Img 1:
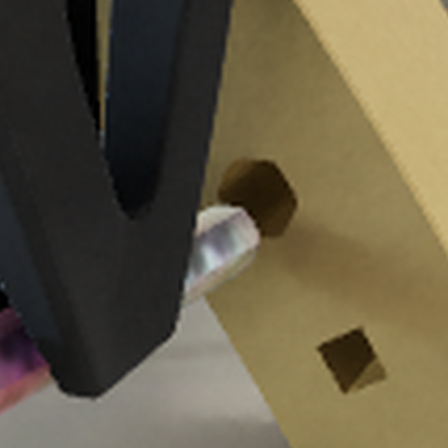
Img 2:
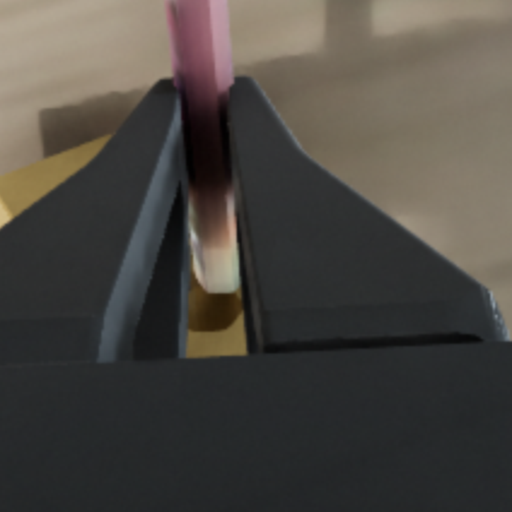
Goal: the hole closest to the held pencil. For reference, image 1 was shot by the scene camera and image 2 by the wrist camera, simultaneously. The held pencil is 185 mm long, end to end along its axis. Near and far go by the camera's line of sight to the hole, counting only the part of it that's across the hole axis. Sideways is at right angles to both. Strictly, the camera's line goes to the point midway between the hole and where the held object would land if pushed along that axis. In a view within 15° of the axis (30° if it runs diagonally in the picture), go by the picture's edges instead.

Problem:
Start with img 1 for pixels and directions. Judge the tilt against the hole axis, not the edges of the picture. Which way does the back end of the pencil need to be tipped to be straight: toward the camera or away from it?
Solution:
The back end needs to be tipped away from the camera.

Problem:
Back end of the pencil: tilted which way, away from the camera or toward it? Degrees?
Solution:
Toward the camera, 4°

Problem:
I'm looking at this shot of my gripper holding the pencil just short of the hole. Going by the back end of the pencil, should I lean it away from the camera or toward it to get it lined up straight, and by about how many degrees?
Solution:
Away from the camera, 4°

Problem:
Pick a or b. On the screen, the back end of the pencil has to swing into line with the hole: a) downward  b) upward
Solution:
a

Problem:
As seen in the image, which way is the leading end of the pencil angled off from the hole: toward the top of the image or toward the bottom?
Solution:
bottom

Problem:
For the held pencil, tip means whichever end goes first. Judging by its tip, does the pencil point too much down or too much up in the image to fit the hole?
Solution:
down

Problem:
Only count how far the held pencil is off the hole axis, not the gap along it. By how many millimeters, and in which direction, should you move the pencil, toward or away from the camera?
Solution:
3.5 mm toward the camera

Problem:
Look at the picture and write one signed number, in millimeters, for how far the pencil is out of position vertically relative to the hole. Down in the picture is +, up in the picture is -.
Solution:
+1.5 mm

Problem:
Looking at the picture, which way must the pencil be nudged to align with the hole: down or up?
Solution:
Up

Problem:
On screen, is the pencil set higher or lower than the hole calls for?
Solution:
lower
